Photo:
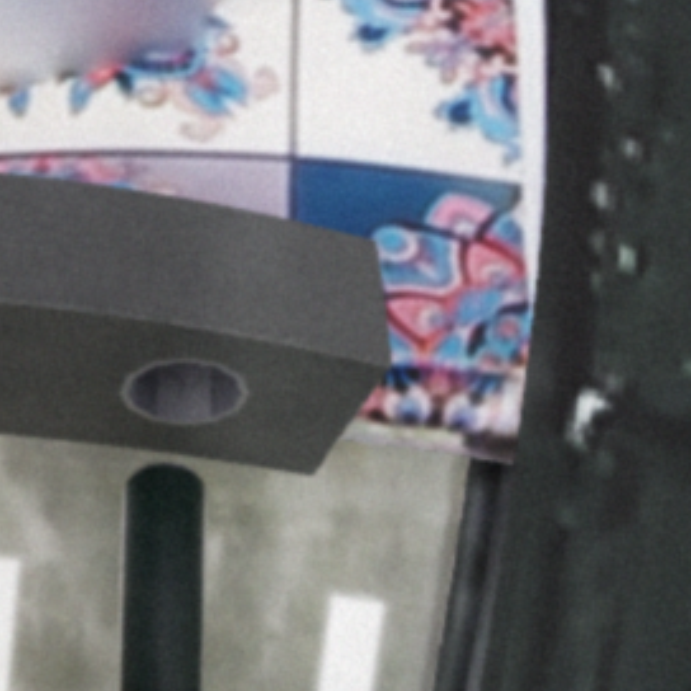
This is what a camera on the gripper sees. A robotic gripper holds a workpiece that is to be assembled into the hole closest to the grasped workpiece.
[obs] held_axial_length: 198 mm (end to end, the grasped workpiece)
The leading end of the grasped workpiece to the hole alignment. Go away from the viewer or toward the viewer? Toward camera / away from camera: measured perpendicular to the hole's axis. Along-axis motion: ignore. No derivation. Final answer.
toward

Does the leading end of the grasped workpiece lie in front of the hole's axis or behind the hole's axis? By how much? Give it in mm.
behind, 10.7 mm

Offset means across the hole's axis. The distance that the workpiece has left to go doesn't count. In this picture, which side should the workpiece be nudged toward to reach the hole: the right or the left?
It should be nudged toward the right.

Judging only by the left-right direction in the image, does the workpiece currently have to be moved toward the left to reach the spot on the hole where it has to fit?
No

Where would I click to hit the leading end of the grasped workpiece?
(165, 472)

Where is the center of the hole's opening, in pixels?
(184, 392)

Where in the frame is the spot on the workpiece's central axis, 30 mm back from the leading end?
(161, 638)

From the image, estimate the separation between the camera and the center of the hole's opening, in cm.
15.3 cm

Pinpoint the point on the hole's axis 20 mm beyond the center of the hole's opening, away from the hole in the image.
(182, 497)

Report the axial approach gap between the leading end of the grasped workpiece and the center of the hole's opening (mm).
8.5 mm

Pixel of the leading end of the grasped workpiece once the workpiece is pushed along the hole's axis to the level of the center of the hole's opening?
(166, 430)
